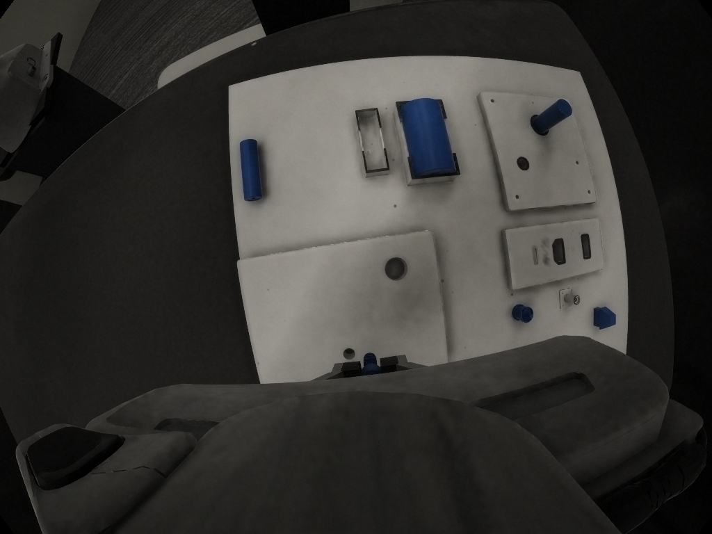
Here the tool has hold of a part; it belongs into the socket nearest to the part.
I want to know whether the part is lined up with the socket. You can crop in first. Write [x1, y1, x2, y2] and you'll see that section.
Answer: [320, 300, 420, 400]
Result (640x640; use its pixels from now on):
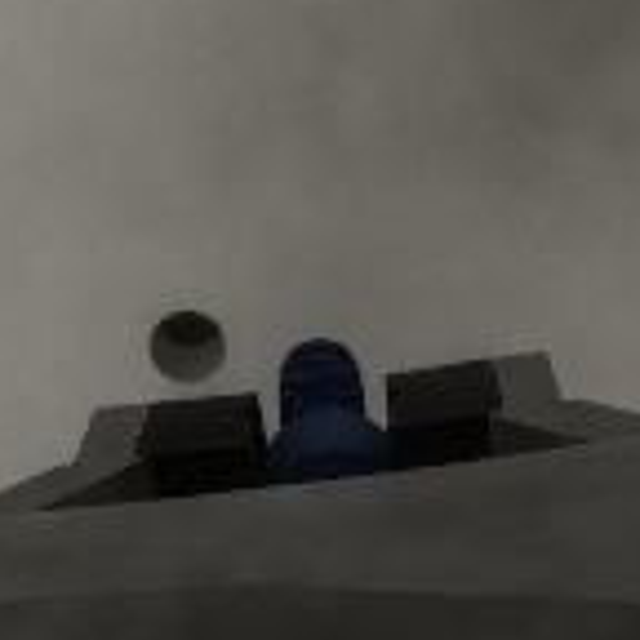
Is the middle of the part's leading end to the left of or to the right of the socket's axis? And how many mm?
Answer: 14.2 mm right
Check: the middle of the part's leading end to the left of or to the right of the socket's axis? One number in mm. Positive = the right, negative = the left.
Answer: 14.2
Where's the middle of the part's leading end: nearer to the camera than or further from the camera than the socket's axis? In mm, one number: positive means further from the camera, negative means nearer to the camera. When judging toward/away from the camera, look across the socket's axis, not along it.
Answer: -7.9
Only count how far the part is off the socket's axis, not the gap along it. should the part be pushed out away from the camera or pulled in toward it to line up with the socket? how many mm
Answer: pushed out away from the camera, 7.9 mm
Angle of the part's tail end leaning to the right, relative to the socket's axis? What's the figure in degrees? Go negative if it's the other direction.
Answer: 0
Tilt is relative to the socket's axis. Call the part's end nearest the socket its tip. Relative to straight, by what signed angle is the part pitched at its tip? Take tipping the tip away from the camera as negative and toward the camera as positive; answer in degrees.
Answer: +6°
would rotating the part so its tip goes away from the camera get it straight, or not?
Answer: yes
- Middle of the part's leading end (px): [319, 375]
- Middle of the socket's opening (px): [187, 347]
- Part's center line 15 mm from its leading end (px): [328, 442]
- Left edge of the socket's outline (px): [149, 348]
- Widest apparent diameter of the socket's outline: 75 px
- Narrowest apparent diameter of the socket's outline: 70 px
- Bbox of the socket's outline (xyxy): [150, 312, 224, 382]
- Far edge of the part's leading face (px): [320, 411]
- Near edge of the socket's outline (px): [186, 311]
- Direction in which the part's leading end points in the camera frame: [-0.01, -0.13, 0.99]
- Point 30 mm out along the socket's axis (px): [181, 436]
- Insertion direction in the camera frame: [0.00, -0.02, 1.00]
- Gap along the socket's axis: 34.5 mm
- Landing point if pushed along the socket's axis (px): [306, 280]
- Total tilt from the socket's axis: 6 degrees
